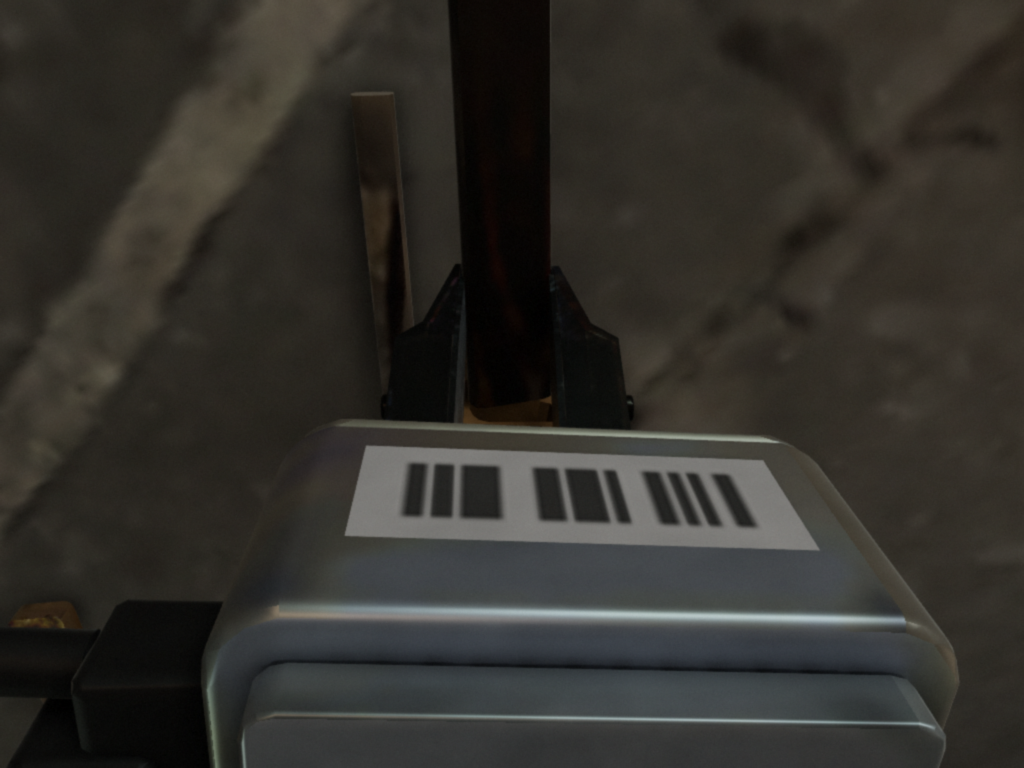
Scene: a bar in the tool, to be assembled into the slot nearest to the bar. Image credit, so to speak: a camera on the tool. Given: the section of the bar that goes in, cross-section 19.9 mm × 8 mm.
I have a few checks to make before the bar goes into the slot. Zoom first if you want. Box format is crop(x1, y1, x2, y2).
crop(220, 110, 610, 500)
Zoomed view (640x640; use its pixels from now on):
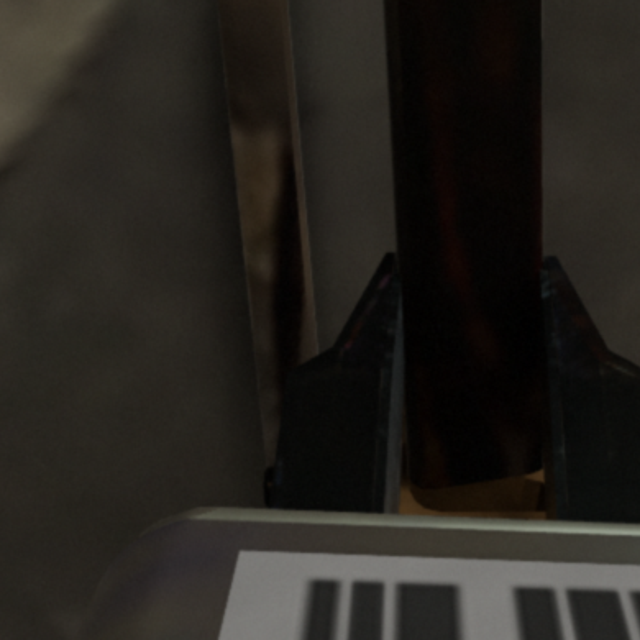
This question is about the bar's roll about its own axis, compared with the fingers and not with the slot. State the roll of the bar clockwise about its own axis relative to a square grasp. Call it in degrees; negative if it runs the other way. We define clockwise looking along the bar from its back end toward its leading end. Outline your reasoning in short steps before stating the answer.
Across its leading end, its midline runs from (409, 480) to (541, 458)
Square in the fingers, that would run from (407, 470) to (544, 468)
So it's rolled about 17° anticlockwise
Answer: -17
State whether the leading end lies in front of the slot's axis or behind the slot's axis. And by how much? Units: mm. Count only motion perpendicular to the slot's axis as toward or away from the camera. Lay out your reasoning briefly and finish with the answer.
Leading end at (476, 469), slot at (484, 494)
Gap along the axis ≈ 2.7 mm
Pushed straight in, it lands at (473, 485)
Its miss has a component of 6.9 px away from the viewer
Scale that way ≈ 3.17 px/mm
Offset = 6.9 / 3.17 = 2.2 mm
Answer: 2.2 mm behind
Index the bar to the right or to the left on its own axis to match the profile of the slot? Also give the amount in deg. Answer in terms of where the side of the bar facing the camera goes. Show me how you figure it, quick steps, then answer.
Across its leading end, its midline runs from (409, 480) to (541, 458)
Matched to the slot, that would run from (409, 479) to (541, 459)
So it's rolled about 1° to the right
Answer: 1 deg left
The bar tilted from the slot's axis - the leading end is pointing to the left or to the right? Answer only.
Right
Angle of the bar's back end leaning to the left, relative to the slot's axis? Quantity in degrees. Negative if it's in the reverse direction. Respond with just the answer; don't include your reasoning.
10
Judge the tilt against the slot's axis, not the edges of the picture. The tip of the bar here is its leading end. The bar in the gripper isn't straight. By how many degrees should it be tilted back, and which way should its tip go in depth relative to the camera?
3°, tip toward the camera
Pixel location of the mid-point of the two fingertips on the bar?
(471, 263)
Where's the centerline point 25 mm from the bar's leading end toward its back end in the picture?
(472, 309)
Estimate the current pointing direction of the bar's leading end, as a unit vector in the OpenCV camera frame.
[0.02, 0.88, 0.47]
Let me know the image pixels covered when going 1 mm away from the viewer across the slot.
3.2
